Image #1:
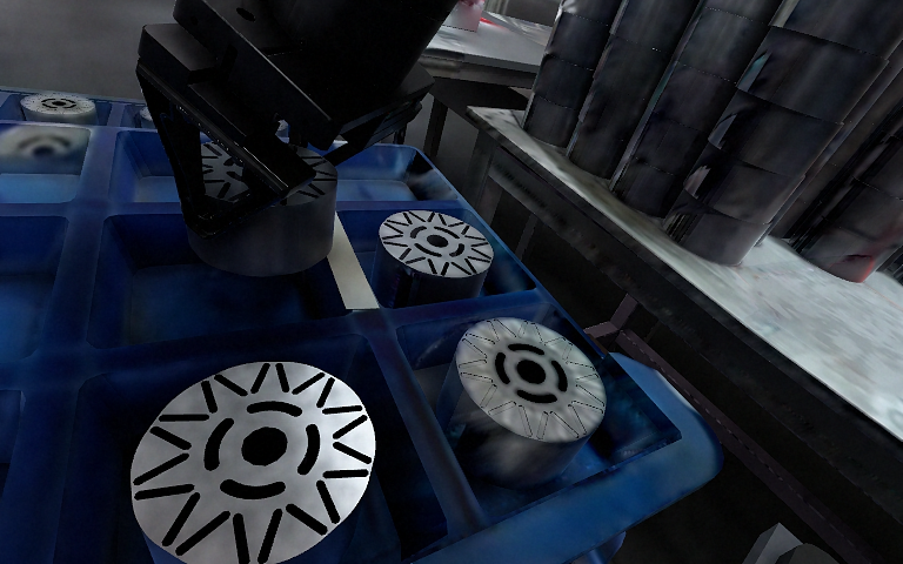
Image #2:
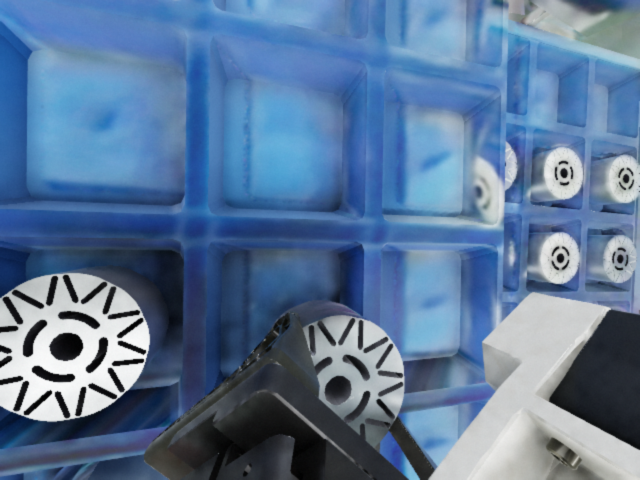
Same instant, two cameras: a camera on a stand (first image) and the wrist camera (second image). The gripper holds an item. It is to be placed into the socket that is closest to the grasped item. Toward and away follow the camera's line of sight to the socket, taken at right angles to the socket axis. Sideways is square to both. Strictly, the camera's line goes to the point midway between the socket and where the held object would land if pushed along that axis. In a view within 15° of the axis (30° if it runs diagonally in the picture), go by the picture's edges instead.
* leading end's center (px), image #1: [265, 234]
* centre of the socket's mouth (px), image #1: [226, 263]
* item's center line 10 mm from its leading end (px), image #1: [264, 219]
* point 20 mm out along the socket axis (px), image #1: [223, 231]
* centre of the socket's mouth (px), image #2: [290, 324]
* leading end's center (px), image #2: [318, 358]
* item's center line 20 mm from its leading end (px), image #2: [326, 372]
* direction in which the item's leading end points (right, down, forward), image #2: [-0.25, 0.01, 0.97]
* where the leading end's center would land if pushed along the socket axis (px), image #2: [316, 355]
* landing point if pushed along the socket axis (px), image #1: [265, 241]

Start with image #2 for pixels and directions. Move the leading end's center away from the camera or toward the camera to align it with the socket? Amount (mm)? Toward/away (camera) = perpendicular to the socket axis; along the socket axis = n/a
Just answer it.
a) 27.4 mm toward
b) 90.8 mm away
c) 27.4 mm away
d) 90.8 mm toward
a

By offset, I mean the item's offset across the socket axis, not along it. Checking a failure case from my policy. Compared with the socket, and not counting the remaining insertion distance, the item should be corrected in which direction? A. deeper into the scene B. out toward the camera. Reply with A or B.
B

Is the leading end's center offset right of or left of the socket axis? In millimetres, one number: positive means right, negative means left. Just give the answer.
4.6

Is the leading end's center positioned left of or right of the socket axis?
right

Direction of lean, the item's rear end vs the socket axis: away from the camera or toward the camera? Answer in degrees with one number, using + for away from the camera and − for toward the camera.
-1
